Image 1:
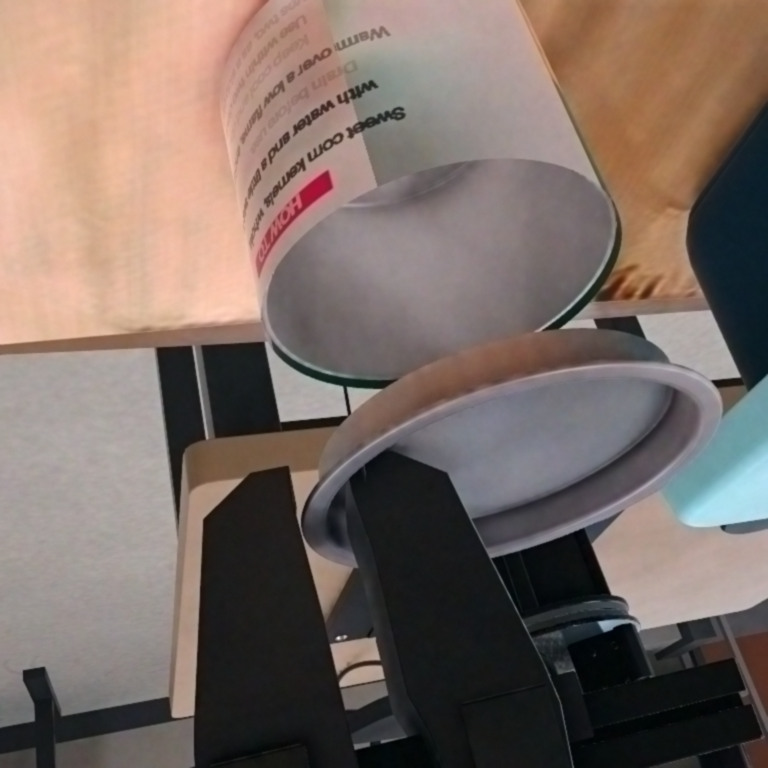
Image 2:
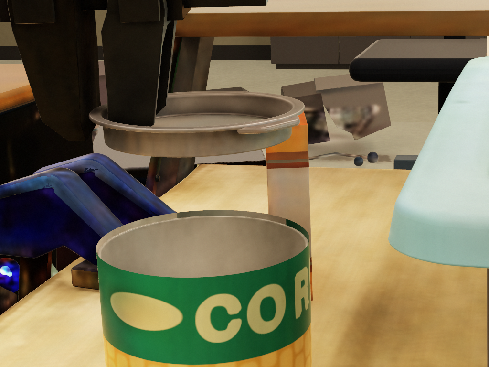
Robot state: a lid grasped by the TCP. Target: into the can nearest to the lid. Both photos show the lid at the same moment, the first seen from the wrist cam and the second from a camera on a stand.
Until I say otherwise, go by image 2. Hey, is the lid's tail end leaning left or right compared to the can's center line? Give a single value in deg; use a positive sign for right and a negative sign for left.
0
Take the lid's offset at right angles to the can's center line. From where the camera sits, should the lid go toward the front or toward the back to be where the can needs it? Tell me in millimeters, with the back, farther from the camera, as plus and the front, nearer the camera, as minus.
-5 mm
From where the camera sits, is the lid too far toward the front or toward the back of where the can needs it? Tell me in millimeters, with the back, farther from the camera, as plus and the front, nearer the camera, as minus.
+5 mm
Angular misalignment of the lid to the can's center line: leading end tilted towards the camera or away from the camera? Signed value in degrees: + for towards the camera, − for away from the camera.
1
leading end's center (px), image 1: (494, 435)
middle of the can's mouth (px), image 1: (441, 283)
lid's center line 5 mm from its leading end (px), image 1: (503, 463)
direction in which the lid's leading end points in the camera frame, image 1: [-0.23, -0.84, 0.49]
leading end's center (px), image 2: (198, 136)
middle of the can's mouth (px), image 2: (203, 246)
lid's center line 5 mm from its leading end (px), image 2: (197, 120)
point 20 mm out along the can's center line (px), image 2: (200, 183)
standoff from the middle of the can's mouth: 33 mm
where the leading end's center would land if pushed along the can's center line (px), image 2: (203, 241)
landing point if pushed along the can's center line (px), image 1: (439, 267)
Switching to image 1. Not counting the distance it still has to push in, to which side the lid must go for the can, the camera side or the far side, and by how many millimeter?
To the far side, 5 mm.
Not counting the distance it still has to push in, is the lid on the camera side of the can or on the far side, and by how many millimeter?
On the camera side, 5 mm.
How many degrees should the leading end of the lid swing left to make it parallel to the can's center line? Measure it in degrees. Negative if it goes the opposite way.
-1
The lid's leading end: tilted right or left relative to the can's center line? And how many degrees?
1° left
